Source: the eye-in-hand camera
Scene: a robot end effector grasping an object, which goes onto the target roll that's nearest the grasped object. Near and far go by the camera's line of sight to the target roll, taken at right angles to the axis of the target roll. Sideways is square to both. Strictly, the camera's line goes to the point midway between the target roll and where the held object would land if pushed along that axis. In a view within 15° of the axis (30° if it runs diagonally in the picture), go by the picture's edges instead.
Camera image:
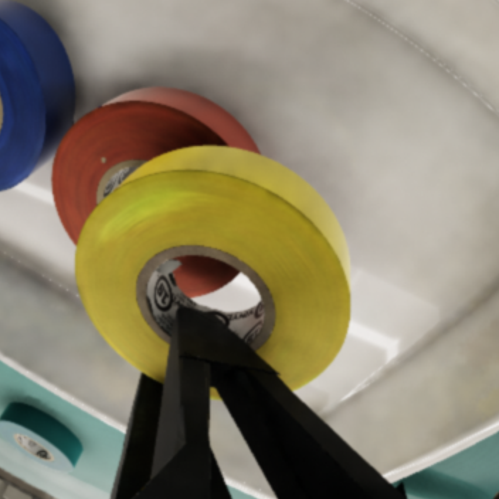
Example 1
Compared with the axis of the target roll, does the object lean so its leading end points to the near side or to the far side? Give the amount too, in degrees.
far side, 4°

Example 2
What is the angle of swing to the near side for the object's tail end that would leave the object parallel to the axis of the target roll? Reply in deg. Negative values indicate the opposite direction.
-4
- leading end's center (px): (219, 269)
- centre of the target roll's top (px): (145, 211)
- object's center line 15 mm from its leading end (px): (206, 300)
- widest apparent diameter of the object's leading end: 253 px
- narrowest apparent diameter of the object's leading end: 207 px
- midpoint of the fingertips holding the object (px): (177, 348)
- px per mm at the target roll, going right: 3.0
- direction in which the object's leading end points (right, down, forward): [0.25, -0.65, 0.72]
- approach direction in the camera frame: [0.29, -0.68, 0.67]
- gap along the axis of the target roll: 14.6 mm
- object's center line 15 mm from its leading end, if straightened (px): (204, 302)
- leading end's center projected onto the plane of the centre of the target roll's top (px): (232, 243)
